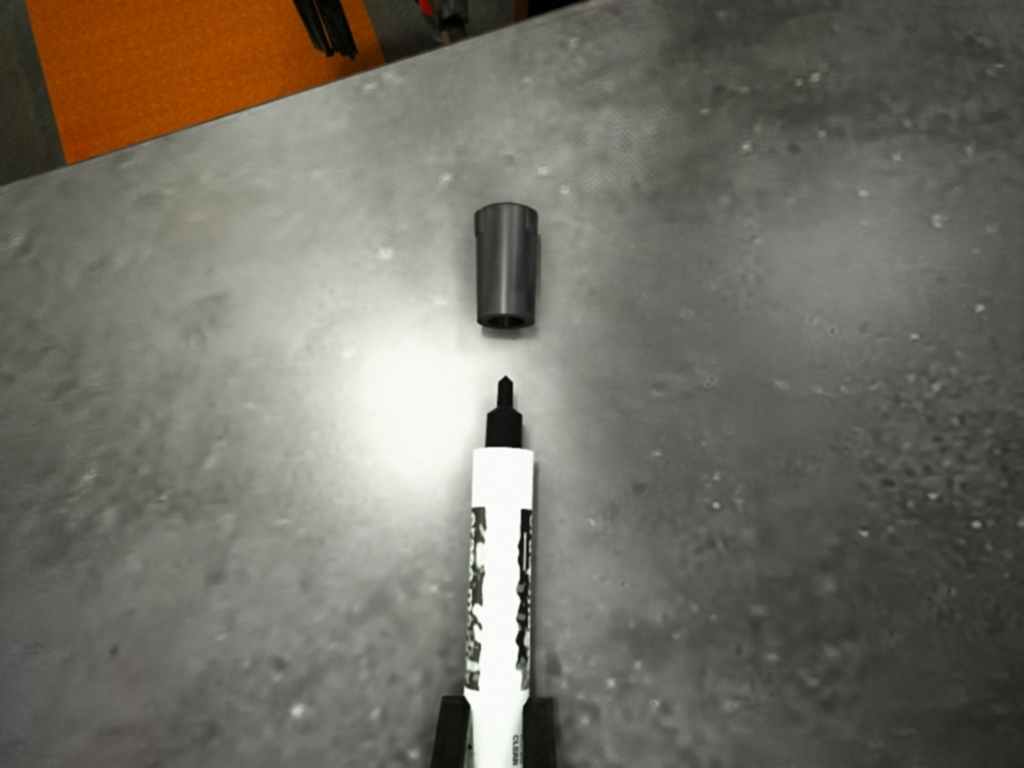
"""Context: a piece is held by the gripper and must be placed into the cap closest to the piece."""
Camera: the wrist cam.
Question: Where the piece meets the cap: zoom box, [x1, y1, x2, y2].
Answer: [410, 290, 630, 510]
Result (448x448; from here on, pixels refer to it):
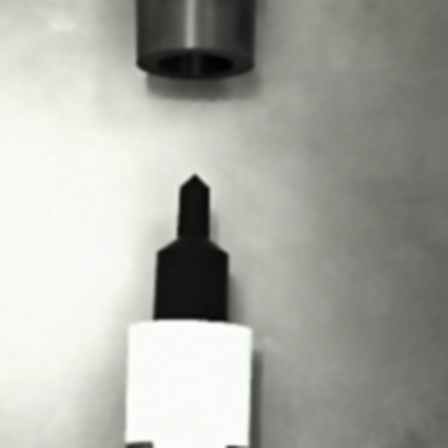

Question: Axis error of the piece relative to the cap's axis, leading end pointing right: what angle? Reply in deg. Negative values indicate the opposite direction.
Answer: +1

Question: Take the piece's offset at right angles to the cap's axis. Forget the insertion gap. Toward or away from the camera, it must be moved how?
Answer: Away from the camera

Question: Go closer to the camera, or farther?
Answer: Farther.

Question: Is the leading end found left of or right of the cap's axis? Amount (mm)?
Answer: right, 0.1 mm

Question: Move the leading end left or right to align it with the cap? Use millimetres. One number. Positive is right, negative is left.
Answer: -0.1

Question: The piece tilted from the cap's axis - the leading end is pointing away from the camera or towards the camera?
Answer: away

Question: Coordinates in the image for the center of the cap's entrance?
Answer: (195, 64)

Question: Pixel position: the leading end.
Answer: (195, 173)

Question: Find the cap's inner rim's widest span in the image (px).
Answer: 77 px

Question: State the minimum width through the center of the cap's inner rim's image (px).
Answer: 21 px

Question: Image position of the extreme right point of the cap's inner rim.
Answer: (234, 64)

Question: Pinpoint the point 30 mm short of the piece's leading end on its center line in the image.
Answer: (188, 399)

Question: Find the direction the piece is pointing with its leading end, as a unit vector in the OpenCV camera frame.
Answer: [0.03, -0.97, 0.24]

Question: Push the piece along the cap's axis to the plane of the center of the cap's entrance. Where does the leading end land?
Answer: (196, 61)

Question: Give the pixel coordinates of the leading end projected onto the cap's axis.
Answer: (194, 175)
